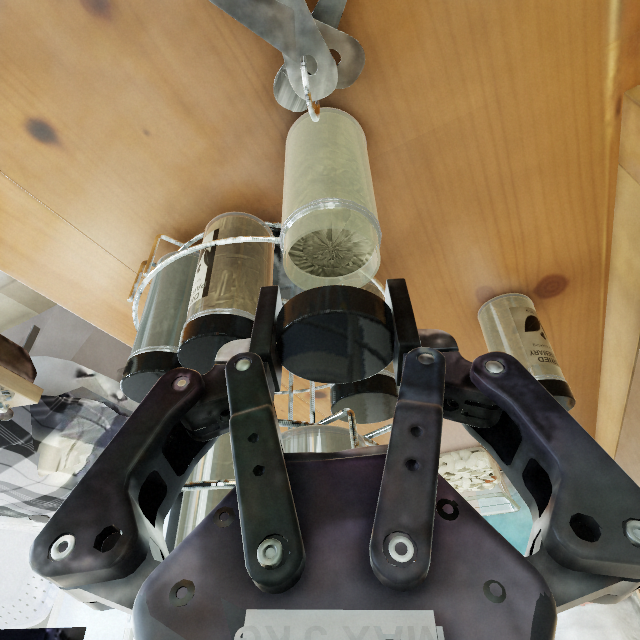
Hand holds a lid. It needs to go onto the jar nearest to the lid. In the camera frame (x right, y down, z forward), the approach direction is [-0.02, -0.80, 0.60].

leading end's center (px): (335, 326)
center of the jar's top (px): (331, 263)
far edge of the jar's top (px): (333, 295)
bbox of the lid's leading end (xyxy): [276, 284, 394, 359]
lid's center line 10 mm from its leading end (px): (335, 347)
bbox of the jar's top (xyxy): [283, 225, 380, 295]
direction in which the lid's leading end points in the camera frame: [0.00, -0.76, 0.65]
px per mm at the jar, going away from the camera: 1.7
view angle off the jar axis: 46°
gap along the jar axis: 27.6 mm
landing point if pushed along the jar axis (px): (332, 273)
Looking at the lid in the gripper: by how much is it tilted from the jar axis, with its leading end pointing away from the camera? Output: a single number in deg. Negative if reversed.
4
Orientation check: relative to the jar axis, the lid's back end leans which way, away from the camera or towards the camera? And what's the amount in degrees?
4° towards
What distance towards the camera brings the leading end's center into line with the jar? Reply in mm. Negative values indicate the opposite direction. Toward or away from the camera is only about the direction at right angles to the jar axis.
5.8
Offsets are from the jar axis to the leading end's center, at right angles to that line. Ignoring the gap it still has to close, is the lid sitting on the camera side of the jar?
No
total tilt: 4°
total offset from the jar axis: 5.8 mm
